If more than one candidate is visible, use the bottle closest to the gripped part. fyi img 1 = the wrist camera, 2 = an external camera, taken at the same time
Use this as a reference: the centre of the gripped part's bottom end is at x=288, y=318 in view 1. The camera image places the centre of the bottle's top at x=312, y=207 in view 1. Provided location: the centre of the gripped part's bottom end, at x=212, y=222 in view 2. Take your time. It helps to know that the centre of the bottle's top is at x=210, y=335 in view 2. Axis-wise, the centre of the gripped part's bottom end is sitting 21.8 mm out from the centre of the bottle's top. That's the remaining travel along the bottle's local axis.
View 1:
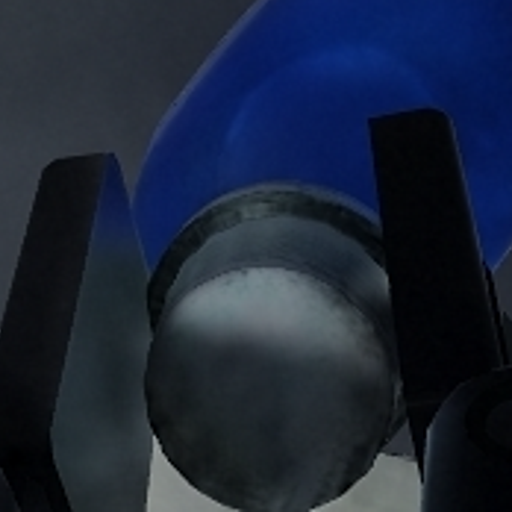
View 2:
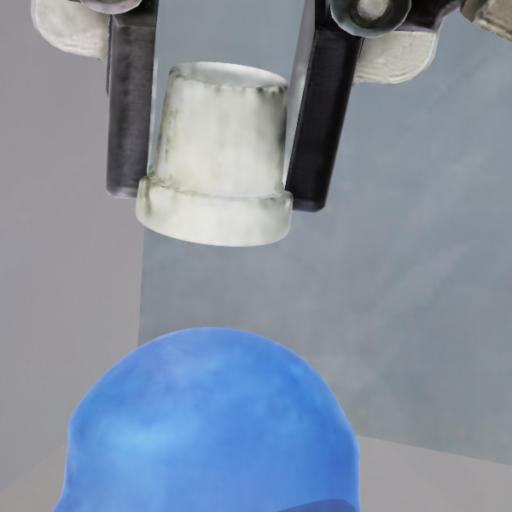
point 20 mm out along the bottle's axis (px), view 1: x=288, y=236
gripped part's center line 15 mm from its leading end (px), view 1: x=276, y=360
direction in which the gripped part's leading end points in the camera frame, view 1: [0.14, 0.00, 0.99]
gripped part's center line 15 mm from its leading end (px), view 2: x=222, y=134
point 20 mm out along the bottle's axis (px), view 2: x=216, y=223
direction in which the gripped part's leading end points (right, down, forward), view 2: [-0.12, 0.94, 0.31]
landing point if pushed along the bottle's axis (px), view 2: x=204, y=348
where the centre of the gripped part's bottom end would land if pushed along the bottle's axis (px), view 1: x=314, y=276

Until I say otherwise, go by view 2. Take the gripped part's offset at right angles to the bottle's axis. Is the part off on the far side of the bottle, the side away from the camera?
No

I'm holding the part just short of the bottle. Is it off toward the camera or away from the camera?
It's off toward the camera.

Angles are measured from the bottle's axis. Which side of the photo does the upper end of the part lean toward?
The right.

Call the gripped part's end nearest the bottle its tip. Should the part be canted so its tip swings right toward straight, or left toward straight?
Right

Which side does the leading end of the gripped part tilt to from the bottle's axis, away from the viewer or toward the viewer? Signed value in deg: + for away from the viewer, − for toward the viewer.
+2.0

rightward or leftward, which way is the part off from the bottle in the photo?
leftward

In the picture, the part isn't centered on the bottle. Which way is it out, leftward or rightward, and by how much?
Leftward, 0.8 mm
